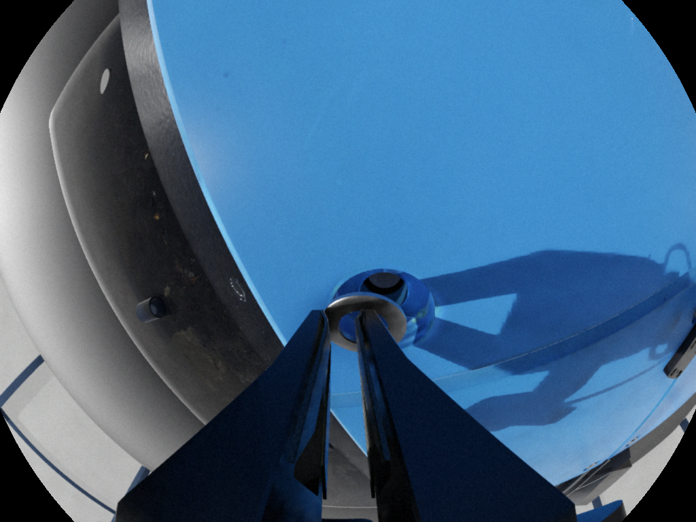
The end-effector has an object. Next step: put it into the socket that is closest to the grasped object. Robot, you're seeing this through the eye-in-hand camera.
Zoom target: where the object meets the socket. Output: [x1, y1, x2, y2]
[230, 190, 460, 420]
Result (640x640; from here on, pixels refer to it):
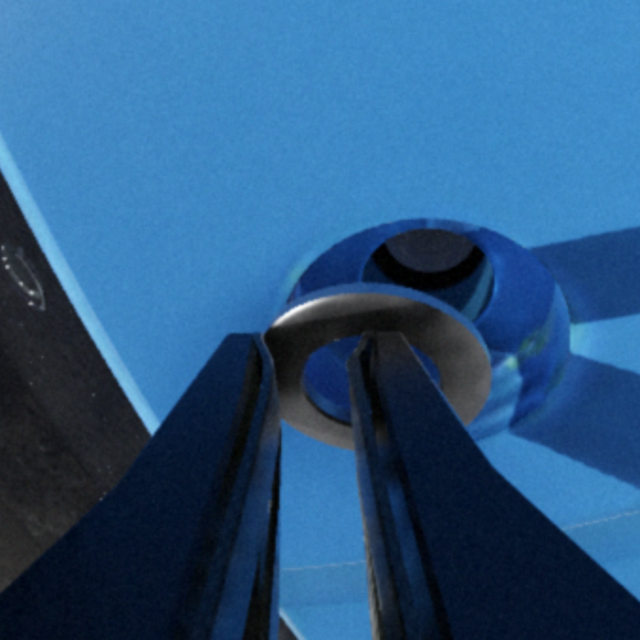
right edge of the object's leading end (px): (490, 375)
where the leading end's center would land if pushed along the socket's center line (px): (377, 334)
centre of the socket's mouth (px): (426, 348)

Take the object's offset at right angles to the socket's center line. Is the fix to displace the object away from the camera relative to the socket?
Yes

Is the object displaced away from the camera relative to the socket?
No
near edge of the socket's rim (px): (436, 219)
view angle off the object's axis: 47.5°
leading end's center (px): (373, 370)

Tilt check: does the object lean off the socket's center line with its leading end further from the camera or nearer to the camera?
nearer

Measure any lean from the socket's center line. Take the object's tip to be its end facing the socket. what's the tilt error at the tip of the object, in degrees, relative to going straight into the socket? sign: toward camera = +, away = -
+7.6°
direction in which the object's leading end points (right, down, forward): [0.12, -0.55, 0.82]

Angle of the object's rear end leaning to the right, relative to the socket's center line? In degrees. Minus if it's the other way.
0.0
